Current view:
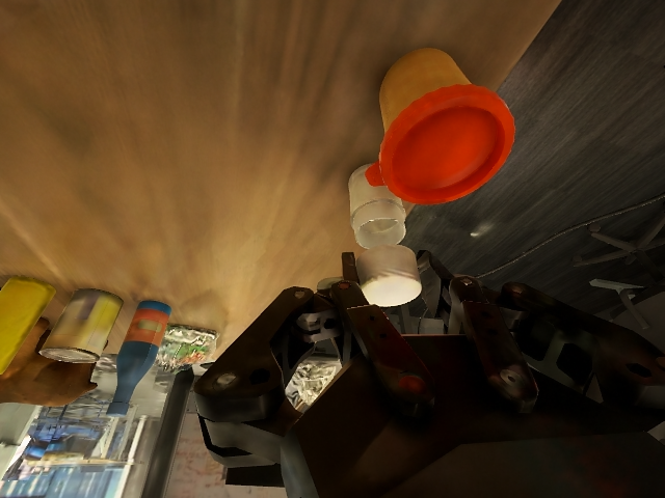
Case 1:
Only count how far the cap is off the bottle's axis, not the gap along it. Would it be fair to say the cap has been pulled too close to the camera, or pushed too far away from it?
pushed
